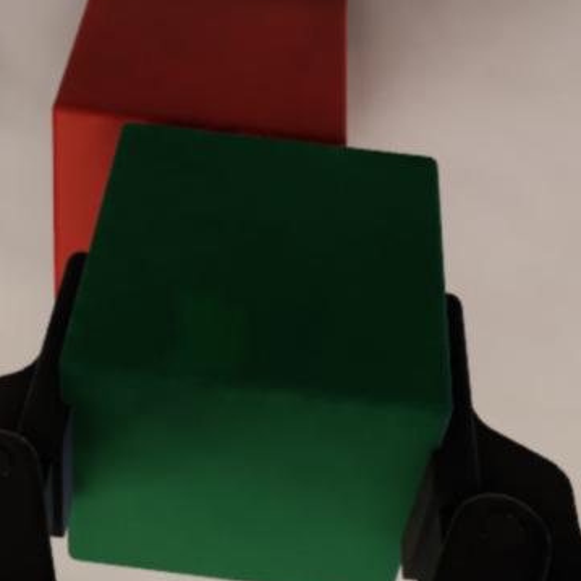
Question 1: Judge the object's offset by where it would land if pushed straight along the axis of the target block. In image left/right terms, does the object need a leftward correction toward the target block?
Yes
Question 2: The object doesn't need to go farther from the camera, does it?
Yes, it does.
